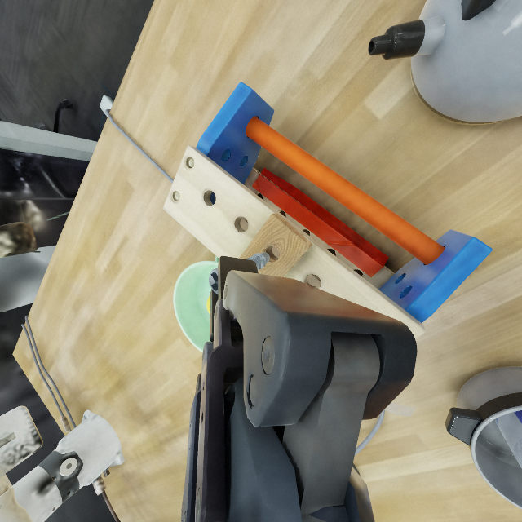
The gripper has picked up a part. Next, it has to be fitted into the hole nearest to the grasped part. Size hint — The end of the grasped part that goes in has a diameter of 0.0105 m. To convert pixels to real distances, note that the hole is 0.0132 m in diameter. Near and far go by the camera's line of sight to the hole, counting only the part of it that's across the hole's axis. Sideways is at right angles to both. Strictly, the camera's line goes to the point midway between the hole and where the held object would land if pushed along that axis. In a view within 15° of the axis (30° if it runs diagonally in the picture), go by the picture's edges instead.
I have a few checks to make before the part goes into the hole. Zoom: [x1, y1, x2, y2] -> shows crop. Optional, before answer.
[200, 200, 300, 300]
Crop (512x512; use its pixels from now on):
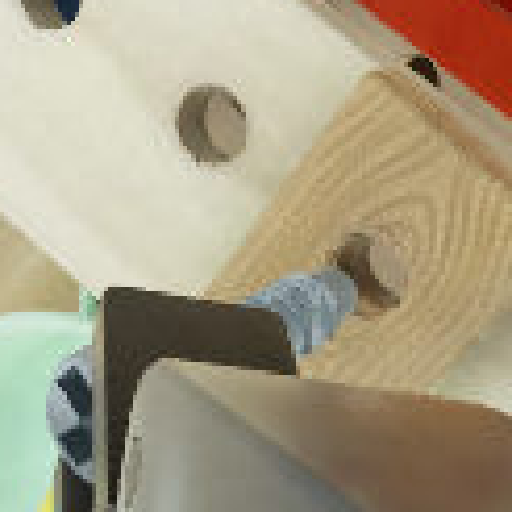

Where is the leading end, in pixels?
(335, 292)

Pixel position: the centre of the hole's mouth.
(365, 276)

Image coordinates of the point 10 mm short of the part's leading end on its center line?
(299, 313)

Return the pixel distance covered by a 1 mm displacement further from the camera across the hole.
5.6

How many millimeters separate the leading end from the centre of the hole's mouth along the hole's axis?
15.5 mm

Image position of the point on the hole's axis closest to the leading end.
(326, 296)

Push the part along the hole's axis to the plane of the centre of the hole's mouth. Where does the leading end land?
(374, 271)

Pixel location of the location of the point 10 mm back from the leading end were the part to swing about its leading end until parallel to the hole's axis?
(307, 307)

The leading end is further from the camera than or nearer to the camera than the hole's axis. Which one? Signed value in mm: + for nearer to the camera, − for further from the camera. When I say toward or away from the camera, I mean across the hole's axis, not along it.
+1.7

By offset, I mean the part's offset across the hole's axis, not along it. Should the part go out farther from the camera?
Yes

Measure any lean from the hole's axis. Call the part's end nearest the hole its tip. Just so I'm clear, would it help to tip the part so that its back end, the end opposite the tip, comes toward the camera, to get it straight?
Yes

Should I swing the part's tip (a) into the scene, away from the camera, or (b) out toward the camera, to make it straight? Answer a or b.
a
